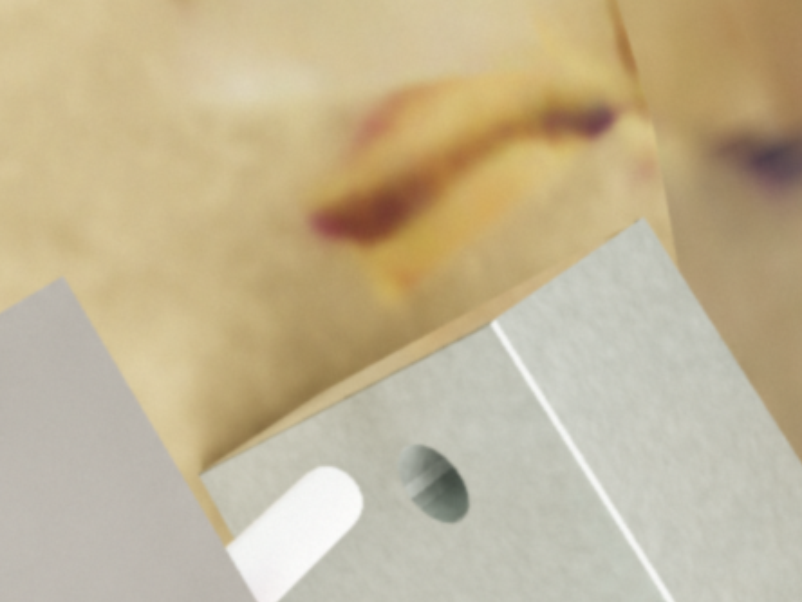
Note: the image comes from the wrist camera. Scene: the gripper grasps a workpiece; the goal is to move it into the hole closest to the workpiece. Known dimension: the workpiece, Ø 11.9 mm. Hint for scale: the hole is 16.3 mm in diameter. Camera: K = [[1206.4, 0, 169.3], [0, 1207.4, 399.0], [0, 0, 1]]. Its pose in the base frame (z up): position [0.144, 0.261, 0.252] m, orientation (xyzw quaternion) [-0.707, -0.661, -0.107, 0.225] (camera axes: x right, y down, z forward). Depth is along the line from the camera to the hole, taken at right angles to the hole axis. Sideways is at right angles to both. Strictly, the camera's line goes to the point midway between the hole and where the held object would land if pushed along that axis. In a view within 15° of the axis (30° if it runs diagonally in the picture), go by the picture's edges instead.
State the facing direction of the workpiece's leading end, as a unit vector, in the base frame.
[-0.46, 0.85, -0.26]
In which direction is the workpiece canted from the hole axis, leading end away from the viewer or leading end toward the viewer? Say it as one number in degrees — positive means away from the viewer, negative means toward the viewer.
14
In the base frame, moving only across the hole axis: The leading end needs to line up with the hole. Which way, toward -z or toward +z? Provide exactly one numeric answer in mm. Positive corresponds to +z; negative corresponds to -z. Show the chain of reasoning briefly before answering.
Move toward the bottom of the picture ≈ 8.9 mm, along [0.86, 0.43, 0.27]
Move away from the viewer ≈ -1.0 mm, along [0.24, 0.12, -0.96]
z: 8.9 × 0.27 + -1.0 × -0.96 = 3.4 mm
=> 3.4
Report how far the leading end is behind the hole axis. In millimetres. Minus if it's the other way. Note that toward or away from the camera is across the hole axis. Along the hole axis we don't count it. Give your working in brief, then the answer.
Leading end at (337, 492), hole at (432, 484)
Gap along the axis ≈ 16.8 mm
Pushed straight in, it lands at (399, 446)
Its miss has a component of 3.2 px away from the viewer
Scale that way ≈ 3.28 px/mm
Offset = 3.2 / 3.28 = 1.0 mm
=> 1.0
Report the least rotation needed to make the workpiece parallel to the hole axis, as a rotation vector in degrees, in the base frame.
[13, 7, -2]
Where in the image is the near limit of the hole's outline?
(455, 468)
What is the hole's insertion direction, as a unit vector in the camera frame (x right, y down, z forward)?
[0.75, -0.46, 0.48]
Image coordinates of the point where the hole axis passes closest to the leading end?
(370, 531)
